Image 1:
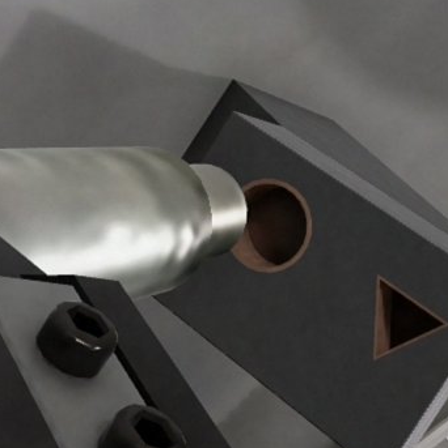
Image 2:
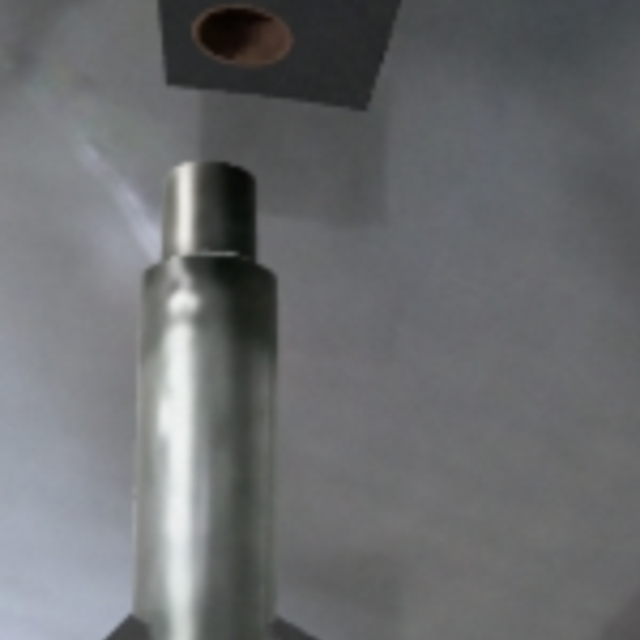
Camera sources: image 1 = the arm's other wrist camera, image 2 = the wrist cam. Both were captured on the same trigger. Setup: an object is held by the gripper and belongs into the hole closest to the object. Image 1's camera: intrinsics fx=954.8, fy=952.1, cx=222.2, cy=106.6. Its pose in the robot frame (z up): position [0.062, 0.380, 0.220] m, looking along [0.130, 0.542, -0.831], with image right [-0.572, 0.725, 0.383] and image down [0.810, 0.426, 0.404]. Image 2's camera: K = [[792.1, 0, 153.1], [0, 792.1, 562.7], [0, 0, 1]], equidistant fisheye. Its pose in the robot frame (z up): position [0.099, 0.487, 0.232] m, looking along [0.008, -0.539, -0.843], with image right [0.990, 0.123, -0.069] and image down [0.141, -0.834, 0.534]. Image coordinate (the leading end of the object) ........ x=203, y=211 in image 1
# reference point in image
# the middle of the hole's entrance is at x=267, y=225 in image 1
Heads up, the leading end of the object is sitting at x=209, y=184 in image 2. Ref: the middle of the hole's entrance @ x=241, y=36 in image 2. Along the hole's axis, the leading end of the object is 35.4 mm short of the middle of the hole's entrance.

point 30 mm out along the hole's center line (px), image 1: x=209, y=222
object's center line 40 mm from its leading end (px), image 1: x=67, y=231
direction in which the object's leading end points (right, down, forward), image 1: [0.45, 0.03, 0.89]
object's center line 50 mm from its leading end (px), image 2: x=207, y=461
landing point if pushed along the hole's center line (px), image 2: x=230, y=35
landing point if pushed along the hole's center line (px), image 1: x=272, y=216
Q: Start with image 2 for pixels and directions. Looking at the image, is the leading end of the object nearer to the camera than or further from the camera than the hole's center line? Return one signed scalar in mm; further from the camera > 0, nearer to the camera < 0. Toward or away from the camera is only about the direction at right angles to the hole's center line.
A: 0.2
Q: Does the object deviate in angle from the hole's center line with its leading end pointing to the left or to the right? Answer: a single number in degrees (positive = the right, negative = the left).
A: -7
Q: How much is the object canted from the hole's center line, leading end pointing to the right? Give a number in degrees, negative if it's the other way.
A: -7
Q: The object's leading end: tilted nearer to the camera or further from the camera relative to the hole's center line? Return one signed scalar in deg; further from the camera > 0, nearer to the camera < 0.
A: 0
